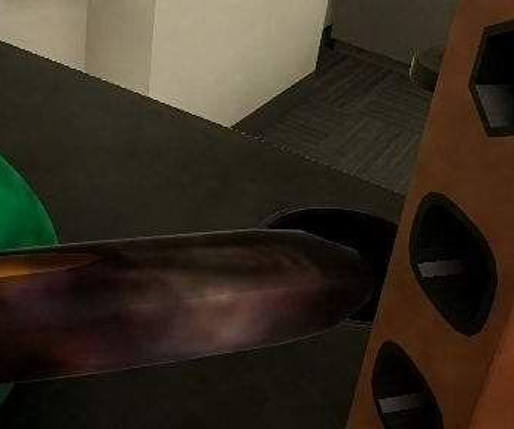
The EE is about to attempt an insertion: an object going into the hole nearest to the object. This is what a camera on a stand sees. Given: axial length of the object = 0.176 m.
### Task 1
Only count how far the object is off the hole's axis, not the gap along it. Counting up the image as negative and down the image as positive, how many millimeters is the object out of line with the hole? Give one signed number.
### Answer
+1 mm

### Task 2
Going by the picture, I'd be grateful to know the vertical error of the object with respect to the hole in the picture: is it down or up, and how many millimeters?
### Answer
Down, 1 mm

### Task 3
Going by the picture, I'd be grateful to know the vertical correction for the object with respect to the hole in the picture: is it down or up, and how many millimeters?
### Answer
Up, 1 mm

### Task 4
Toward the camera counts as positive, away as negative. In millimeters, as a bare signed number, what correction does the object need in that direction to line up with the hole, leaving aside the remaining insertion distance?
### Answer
5

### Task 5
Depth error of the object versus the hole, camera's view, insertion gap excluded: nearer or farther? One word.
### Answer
farther

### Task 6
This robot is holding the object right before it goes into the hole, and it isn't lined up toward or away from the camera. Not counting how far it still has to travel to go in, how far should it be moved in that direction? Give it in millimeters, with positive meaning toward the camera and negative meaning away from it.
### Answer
+5 mm

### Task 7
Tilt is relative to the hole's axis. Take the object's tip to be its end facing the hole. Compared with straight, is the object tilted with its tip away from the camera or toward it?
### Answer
It's tilted with its tip away from the camera.
